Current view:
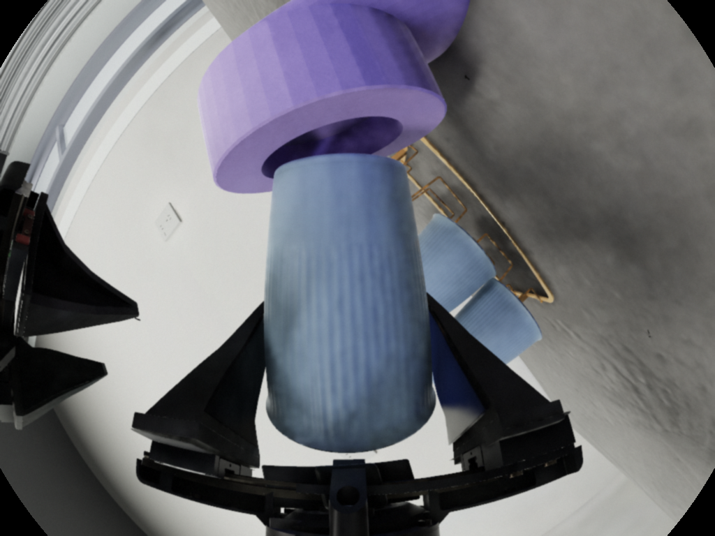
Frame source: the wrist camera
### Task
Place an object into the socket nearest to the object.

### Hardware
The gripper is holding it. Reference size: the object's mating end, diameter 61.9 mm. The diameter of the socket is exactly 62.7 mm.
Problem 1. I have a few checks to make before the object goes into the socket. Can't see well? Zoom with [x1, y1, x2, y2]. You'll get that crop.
[140, 50, 560, 470]
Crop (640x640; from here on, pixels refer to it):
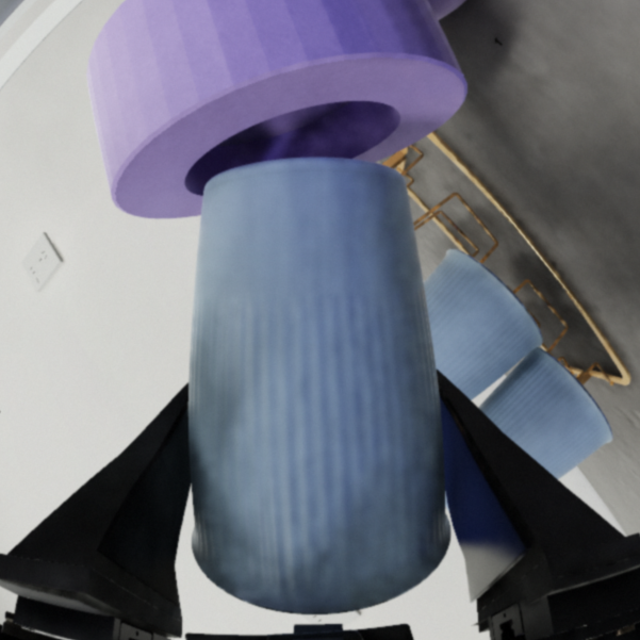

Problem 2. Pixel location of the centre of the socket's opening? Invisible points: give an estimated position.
[294, 154]

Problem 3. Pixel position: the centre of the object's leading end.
[304, 183]

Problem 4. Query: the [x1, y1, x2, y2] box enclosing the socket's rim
[185, 101, 399, 196]

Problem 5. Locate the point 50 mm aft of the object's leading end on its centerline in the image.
[311, 355]

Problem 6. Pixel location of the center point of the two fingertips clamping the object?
[316, 383]

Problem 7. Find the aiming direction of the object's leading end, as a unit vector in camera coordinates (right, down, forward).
[-0.04, -0.99, -0.12]

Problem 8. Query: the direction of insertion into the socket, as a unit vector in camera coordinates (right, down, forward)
[-0.31, -0.94, -0.12]

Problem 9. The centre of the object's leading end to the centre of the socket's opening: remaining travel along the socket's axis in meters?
0.008 m

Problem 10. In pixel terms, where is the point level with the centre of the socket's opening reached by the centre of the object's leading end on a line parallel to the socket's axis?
[296, 158]

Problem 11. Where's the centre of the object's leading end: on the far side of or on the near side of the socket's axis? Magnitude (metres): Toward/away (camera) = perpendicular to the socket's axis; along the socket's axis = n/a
far side, 0.004 m

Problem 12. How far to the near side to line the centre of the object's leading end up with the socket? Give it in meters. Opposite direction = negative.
0.004

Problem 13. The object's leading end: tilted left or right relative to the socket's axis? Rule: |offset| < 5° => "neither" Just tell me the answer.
right

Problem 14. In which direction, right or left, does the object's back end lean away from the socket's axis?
left

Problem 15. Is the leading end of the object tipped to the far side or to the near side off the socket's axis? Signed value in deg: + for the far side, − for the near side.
0
